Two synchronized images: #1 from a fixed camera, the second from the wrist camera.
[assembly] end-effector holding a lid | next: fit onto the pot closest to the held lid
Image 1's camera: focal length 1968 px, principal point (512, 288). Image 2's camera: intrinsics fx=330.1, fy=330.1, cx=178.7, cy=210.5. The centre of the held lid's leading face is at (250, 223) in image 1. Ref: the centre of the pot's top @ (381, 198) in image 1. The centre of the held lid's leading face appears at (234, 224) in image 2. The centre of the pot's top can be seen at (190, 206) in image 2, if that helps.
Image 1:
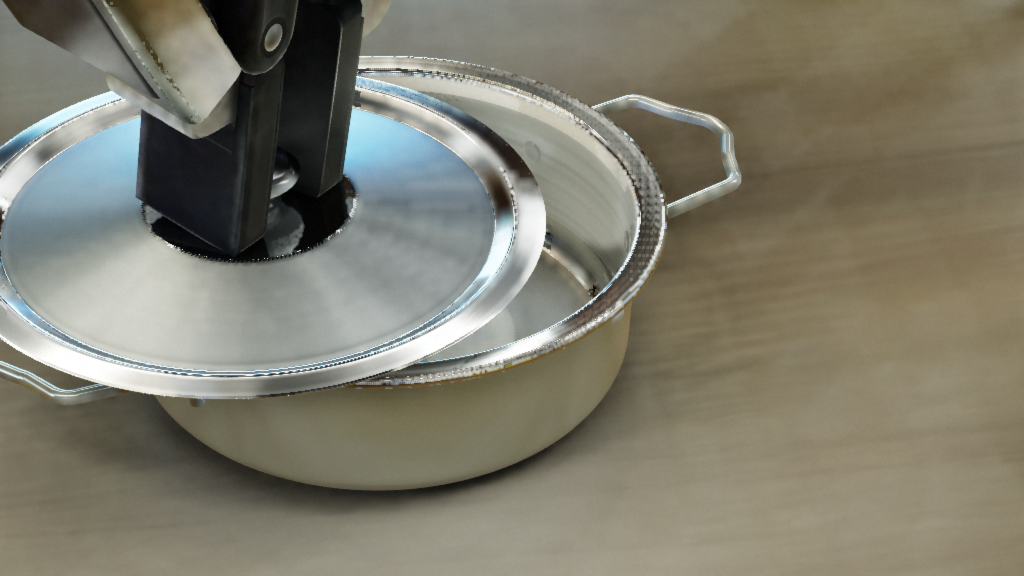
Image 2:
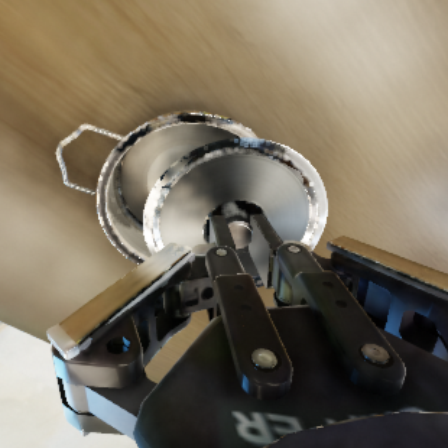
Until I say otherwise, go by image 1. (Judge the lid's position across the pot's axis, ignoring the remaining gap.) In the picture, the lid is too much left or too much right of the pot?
Too much left
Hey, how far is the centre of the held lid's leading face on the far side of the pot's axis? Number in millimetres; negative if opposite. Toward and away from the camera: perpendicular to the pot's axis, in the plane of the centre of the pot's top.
-12.2
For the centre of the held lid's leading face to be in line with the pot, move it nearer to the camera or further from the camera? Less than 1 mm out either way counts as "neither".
Further
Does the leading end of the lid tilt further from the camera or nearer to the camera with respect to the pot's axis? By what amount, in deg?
Nearer, 1°
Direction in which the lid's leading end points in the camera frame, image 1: [-0.03, 0.81, 0.58]
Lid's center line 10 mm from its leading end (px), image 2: (237, 234)
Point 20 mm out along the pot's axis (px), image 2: (193, 227)
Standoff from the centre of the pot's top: 4.2 mm
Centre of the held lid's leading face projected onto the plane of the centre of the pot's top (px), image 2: (232, 220)
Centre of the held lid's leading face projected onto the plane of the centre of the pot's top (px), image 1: (252, 244)
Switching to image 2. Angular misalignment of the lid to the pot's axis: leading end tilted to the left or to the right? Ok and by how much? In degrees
Right, 1°
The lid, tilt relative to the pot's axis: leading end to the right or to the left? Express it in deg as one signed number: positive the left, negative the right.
-1
